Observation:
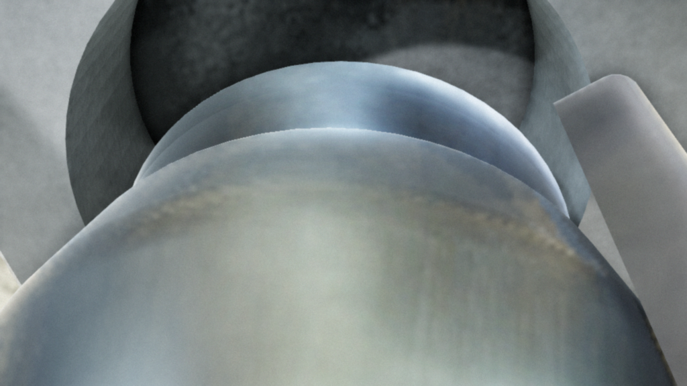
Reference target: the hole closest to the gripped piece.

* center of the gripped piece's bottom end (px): [345, 272]
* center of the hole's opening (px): [332, 179]
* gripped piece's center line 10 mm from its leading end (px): [340, 334]
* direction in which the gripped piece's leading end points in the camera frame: [0.05, -0.49, 0.87]
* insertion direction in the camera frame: [-0.01, -0.51, 0.86]
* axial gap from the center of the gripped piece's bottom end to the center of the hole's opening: 2.6 mm
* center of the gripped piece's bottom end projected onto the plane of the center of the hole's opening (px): [345, 257]
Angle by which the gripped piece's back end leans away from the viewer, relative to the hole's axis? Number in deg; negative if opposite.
-1
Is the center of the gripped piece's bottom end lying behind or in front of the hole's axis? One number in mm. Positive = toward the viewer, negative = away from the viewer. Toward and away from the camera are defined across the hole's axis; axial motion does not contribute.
-9.8
